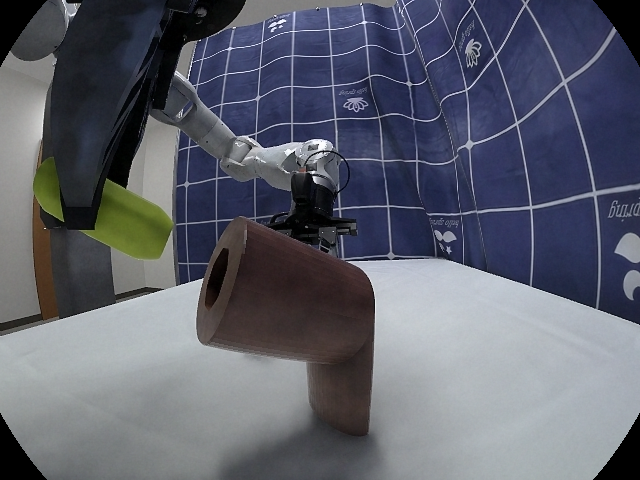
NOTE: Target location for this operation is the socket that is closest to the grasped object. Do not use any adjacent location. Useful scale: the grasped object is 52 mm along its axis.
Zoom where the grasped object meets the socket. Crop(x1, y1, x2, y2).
crop(10, 120, 290, 400)
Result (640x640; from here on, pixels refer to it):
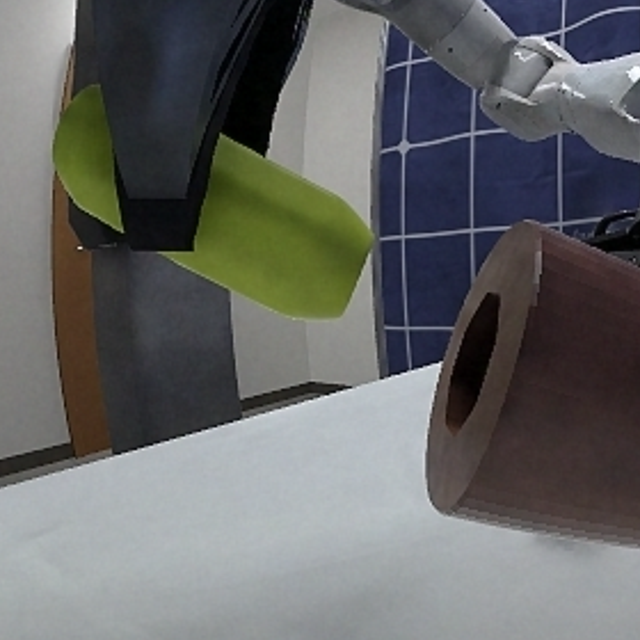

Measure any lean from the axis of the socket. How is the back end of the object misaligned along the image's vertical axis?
Tilted up

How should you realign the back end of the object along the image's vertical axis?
Tilt it down
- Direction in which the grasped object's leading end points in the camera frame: [0.73, 0.40, 0.56]
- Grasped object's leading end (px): (357, 277)

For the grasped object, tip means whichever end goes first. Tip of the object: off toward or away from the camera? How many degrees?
Away, 3°

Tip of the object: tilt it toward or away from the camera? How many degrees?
Toward, 3°

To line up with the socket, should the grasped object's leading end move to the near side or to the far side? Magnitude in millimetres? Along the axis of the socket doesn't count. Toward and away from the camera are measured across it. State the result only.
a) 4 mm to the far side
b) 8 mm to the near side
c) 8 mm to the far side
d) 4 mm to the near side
b

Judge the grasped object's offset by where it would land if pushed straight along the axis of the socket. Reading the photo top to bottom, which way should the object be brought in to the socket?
Toward the bottom

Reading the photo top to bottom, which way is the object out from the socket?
Toward the top
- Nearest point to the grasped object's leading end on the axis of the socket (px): (344, 315)
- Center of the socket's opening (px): (470, 361)
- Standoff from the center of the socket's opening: 19 mm
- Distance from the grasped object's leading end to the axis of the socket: 10 mm
